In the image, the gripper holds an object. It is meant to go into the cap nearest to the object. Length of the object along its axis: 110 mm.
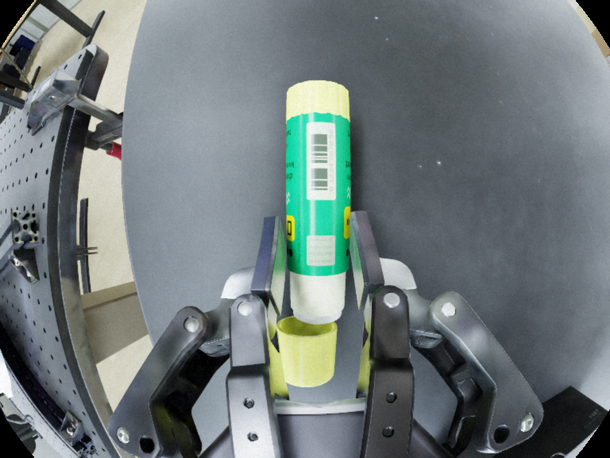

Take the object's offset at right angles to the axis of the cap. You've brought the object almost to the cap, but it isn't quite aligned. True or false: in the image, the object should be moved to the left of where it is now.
True
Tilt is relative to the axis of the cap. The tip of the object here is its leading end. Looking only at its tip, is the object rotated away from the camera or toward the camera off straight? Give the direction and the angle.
Away from the camera, 7°
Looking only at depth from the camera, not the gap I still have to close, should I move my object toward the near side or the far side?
Toward the near side.
